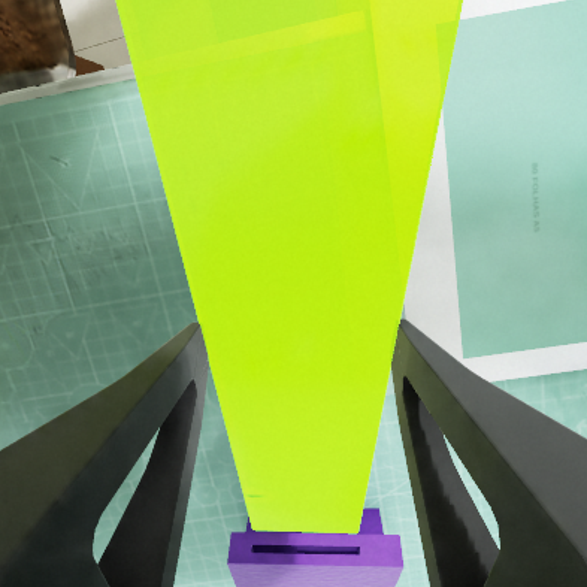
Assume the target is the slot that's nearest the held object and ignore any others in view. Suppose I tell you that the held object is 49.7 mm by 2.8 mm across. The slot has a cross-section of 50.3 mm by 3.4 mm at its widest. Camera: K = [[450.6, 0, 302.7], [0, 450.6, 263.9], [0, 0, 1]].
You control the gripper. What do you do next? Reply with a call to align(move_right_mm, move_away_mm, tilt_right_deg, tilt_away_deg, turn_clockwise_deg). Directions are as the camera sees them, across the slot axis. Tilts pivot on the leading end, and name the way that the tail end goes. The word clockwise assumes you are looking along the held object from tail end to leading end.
align(0.0, -7.4, 0, 1, -1)
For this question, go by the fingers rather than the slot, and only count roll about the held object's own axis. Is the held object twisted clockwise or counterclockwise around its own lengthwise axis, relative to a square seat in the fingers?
Clockwise
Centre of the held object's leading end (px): (305, 529)
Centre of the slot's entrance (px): (305, 549)
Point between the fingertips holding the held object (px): (299, 338)
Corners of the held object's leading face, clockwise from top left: (253, 524), (357, 527), (357, 534), (253, 530)
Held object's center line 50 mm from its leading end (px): (303, 484)
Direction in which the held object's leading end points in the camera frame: [0.01, 0.74, 0.67]
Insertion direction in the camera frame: [0.01, 0.75, 0.66]
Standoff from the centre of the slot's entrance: 3.9 mm
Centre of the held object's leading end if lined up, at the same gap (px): (305, 546)
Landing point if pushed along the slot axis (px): (305, 532)
